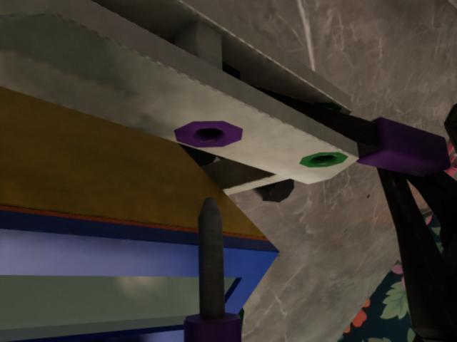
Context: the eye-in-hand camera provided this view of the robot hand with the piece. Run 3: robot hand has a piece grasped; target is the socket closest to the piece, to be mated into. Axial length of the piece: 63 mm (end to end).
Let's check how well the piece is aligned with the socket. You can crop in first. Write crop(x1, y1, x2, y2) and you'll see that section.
crop(50, 62, 330, 342)
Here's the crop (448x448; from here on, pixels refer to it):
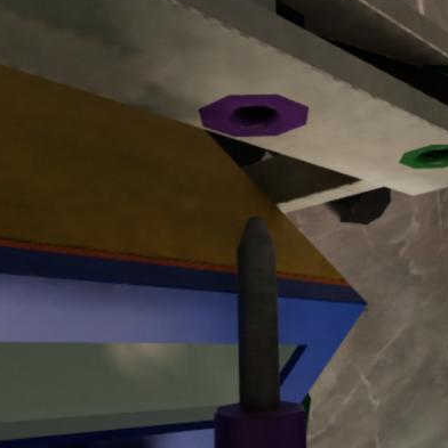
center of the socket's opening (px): (254, 117)
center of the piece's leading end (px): (255, 217)
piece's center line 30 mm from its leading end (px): (260, 421)
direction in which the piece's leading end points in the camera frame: [-0.03, -0.98, 0.17]
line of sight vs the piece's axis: 84°
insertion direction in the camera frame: [-0.03, -0.95, 0.30]
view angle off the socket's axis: 67°
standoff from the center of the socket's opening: 16 mm
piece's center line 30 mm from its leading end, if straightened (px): (259, 425)
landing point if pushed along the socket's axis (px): (253, 121)
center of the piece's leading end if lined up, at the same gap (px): (256, 214)
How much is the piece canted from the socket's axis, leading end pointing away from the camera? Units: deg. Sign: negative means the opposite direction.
-8
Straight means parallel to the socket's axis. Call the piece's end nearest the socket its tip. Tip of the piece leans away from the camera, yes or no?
No
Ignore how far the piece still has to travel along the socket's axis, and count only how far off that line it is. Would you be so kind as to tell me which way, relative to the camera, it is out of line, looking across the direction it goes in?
Away from the camera
